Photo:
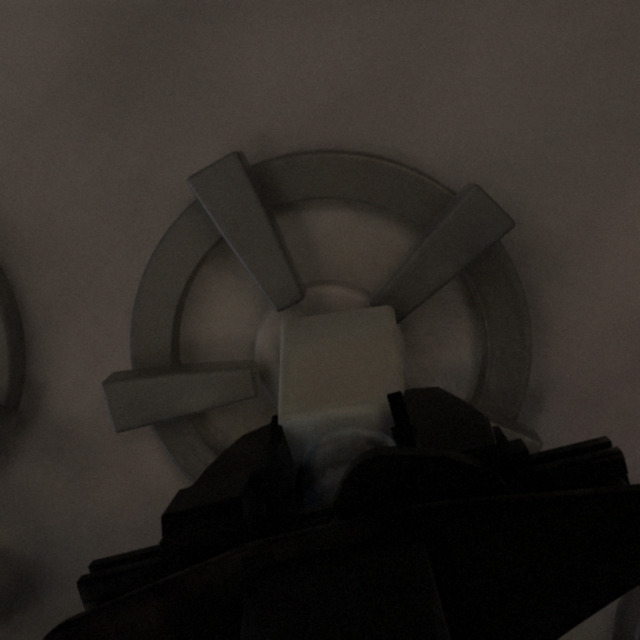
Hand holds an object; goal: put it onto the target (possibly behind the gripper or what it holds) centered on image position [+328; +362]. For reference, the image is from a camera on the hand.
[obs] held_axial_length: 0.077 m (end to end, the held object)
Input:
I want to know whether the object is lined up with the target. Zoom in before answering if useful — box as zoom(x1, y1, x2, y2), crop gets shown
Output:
zoom(200, 260, 450, 510)
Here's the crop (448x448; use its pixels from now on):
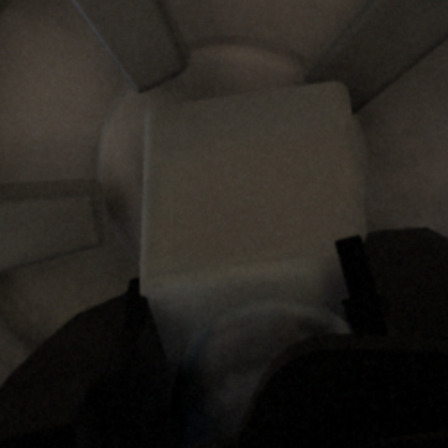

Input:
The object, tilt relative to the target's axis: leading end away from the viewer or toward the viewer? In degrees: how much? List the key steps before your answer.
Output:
If it were straight, the object would be seen about 17° from end-on
It's seen about 25° from end-on
Its tail end leans 25 - 17 = 8° away from the viewer, so its leading end points toward the viewer
=> Toward, 8°

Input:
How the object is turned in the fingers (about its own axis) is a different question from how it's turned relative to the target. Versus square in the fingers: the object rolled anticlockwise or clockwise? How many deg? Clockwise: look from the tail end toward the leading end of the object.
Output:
Clockwise, 7°

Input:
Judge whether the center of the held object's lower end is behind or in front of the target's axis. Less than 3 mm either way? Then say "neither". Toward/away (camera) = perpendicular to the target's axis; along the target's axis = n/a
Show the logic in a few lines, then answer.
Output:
Leading end at [259, 184], target at [230, 182]
Gap along the axis ≈ 12.5 mm
Pushed straight on, it lands at [259, 163]
Its miss has a component of 21.4 px toward the viewer
Scale that way ≈ 5.4 px/mm
Offset = 21.4 / 5.4 = 4.0 mm
=> In front

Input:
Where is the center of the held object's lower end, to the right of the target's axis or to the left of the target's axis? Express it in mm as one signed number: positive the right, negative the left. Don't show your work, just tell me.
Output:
5.1

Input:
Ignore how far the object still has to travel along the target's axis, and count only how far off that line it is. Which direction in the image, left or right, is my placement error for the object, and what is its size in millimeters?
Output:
Right, 5.1 mm
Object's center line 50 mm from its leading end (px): [267, 348]
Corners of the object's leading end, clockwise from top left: [143, 106], [347, 77], [370, 258], [177, 284]
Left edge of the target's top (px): [130, 175]
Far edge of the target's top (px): [223, 276]
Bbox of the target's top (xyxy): [131, 85, 330, 276]
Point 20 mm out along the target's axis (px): [226, 219]
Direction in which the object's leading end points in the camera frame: [0.01, -0.37, 0.93]
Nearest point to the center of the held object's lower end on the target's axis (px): [227, 204]
